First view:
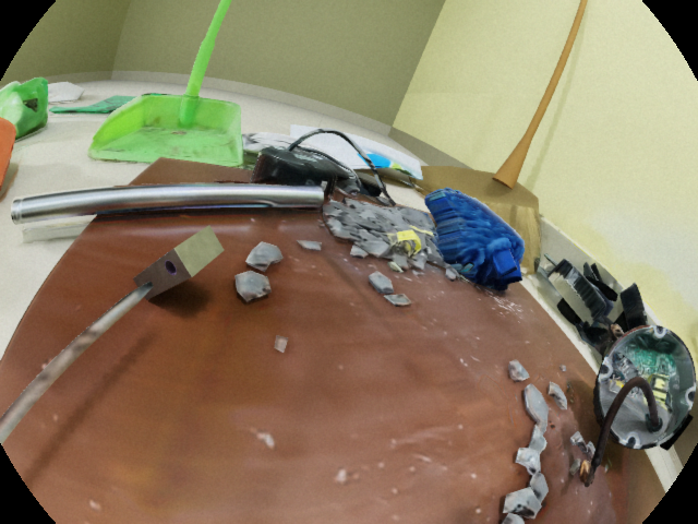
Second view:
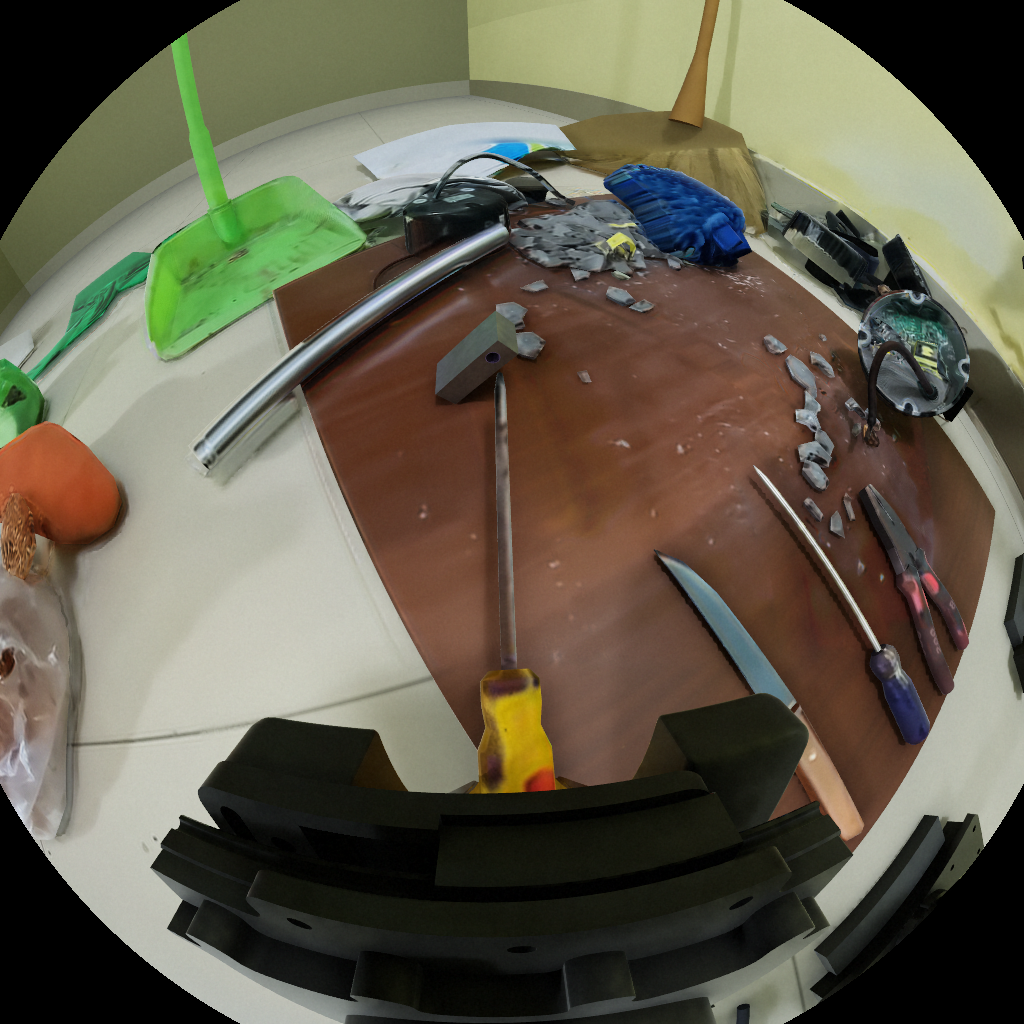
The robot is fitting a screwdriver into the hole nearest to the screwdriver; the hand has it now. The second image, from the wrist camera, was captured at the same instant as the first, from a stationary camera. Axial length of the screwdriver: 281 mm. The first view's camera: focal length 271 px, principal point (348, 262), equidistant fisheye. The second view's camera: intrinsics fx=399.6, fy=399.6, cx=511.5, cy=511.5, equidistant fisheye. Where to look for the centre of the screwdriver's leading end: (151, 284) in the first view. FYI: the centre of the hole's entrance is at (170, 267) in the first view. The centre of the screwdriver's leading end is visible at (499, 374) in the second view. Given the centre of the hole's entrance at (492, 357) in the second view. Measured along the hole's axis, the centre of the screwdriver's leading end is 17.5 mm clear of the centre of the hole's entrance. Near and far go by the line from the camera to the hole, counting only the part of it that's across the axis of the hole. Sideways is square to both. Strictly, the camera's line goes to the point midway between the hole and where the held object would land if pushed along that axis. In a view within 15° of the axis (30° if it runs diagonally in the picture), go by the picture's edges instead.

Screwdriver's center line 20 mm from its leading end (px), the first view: (121, 310)
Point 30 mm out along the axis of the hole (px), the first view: (129, 301)
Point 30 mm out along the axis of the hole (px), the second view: (495, 394)
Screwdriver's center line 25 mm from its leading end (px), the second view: (501, 409)
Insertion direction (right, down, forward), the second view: [-0.07, -0.90, 0.44]
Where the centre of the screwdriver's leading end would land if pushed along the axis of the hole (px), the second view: (498, 353)
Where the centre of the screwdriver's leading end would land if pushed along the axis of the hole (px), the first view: (174, 265)
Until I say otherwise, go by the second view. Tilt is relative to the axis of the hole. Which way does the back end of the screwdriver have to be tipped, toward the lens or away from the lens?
Toward the lens
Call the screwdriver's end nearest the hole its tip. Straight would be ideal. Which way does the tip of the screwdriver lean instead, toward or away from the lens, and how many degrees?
Toward the lens, 2°
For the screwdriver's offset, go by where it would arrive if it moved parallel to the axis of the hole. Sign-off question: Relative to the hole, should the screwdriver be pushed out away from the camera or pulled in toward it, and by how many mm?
Out away from the camera, 3 mm
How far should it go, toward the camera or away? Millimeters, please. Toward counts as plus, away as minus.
-3 mm
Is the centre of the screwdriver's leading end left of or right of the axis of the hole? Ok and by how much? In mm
3 mm right
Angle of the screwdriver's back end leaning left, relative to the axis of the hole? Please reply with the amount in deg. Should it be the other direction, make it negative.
+1
